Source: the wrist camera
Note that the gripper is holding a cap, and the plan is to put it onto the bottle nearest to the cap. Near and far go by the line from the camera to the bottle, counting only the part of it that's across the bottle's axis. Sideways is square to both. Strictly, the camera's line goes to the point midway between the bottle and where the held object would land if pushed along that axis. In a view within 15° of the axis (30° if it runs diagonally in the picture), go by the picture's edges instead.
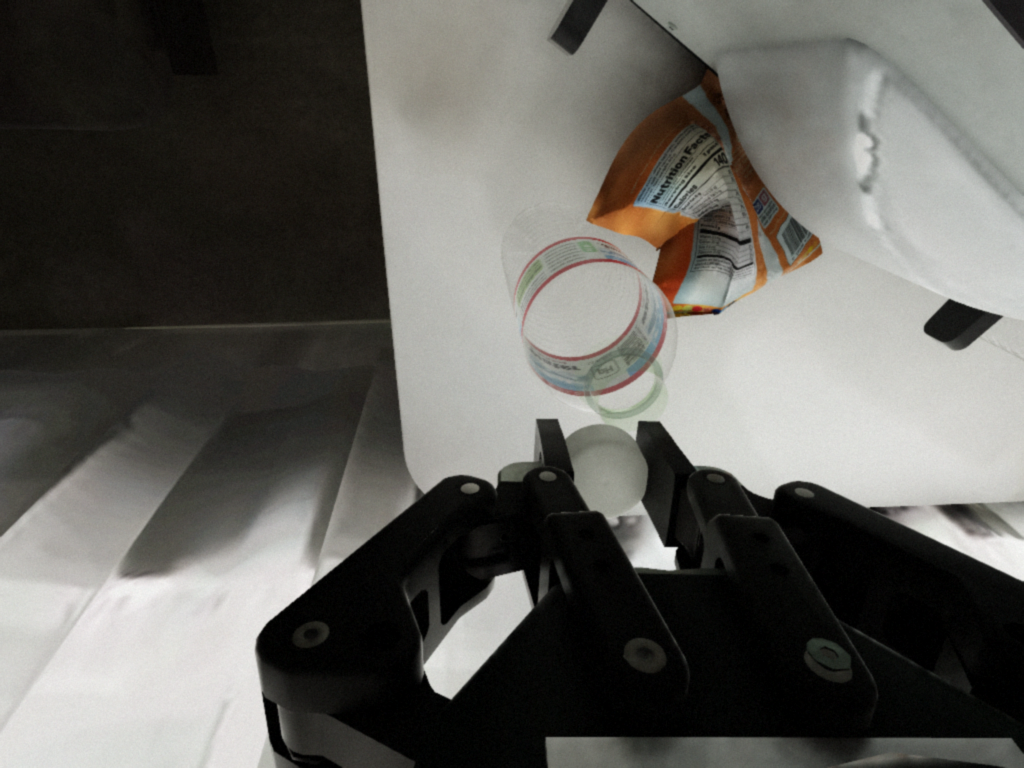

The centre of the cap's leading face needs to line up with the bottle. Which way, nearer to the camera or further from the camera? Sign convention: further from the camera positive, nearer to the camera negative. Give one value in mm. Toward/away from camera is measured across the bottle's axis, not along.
-4.2

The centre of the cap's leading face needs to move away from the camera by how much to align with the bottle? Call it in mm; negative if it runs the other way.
-4.2

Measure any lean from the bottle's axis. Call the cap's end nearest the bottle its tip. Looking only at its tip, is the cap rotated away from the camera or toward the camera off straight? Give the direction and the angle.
Away from the camera, 11°

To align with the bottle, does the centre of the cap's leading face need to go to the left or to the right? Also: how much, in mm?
18.4 mm right

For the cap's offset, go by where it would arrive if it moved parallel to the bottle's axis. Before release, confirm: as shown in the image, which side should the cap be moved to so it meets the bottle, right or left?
Right
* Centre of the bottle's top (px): [624, 385]
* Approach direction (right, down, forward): [-0.08, -0.50, 0.86]

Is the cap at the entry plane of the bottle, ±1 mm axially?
No
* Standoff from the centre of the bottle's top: 28.2 mm
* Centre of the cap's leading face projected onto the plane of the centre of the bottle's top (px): [580, 415]
